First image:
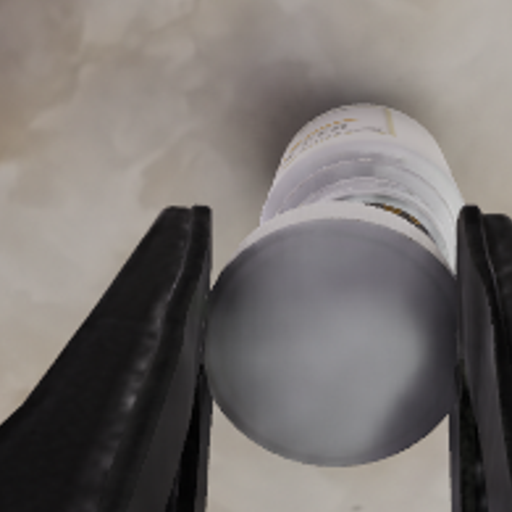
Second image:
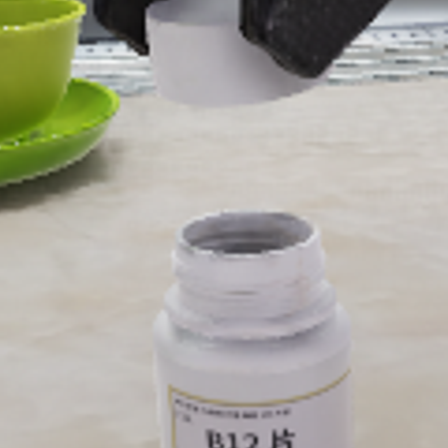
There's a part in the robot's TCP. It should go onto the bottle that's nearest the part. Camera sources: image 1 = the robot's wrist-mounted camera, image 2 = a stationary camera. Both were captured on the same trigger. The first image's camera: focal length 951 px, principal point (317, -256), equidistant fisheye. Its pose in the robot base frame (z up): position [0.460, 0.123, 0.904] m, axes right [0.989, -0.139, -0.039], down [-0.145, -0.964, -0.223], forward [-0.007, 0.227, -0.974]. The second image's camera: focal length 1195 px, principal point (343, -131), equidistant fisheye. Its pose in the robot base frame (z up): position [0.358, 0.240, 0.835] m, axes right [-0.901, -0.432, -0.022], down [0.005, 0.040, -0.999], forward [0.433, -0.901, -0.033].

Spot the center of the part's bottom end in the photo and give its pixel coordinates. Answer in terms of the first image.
(337, 319)

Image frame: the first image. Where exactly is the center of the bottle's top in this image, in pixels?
(365, 273)

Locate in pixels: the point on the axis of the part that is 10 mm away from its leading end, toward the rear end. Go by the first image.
(336, 341)

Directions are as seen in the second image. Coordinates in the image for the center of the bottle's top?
(247, 231)

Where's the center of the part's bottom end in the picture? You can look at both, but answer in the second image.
(244, 77)

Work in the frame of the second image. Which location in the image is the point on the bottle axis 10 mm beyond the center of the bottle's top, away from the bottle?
(244, 174)

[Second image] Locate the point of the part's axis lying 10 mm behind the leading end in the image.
(237, 16)

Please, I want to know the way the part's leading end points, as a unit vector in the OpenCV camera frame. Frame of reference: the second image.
[0.10, 0.99, 0.13]

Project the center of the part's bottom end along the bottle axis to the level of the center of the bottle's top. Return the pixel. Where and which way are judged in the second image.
(250, 240)

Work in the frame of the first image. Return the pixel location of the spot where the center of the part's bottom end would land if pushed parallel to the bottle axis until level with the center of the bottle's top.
(341, 250)

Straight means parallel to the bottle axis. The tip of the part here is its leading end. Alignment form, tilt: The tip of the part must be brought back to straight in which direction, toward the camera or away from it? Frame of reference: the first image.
The tip must be brought back 7° toward the camera.

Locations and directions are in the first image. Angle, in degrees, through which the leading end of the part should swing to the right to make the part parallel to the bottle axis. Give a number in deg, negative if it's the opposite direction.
0

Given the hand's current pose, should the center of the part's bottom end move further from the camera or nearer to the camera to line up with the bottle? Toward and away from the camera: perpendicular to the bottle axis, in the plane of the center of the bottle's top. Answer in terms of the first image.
further

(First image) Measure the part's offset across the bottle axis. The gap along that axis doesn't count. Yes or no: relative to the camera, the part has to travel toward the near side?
No

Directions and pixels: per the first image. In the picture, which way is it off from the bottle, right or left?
left

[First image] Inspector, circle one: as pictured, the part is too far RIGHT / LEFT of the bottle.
Left

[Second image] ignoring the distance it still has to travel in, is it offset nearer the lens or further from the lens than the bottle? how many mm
nearer the lens, 4.9 mm

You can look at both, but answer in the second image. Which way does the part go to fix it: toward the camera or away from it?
Away from the camera, 4.9 mm.
